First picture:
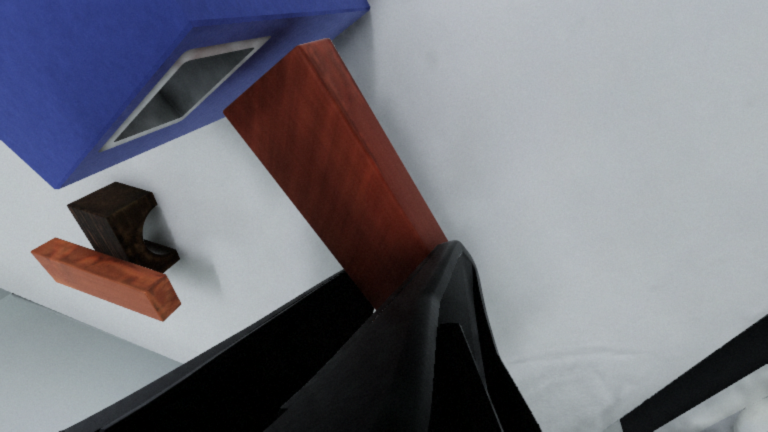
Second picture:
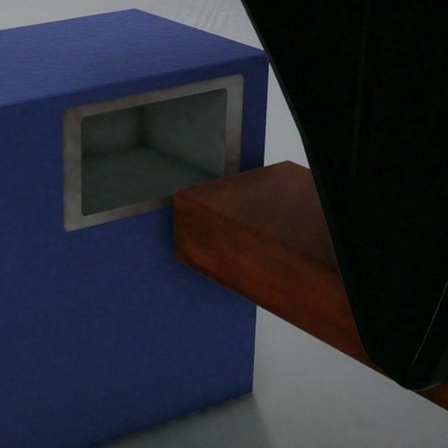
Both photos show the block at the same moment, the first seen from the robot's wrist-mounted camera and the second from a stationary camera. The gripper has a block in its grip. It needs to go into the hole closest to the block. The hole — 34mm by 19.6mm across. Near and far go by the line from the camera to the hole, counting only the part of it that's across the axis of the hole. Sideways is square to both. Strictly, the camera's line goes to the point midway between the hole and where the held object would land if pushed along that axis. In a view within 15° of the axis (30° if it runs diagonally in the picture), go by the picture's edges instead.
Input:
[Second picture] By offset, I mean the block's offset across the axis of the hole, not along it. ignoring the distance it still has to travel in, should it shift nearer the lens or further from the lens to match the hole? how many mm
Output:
nearer the lens, 19.0 mm
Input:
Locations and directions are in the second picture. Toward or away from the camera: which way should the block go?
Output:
Toward the camera
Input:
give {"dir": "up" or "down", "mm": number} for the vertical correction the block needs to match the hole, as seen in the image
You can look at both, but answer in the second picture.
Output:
{"dir": "up", "mm": 3.8}
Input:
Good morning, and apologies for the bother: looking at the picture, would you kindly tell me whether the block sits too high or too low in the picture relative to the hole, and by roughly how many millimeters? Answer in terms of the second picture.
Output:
Too low, by 3.8 mm
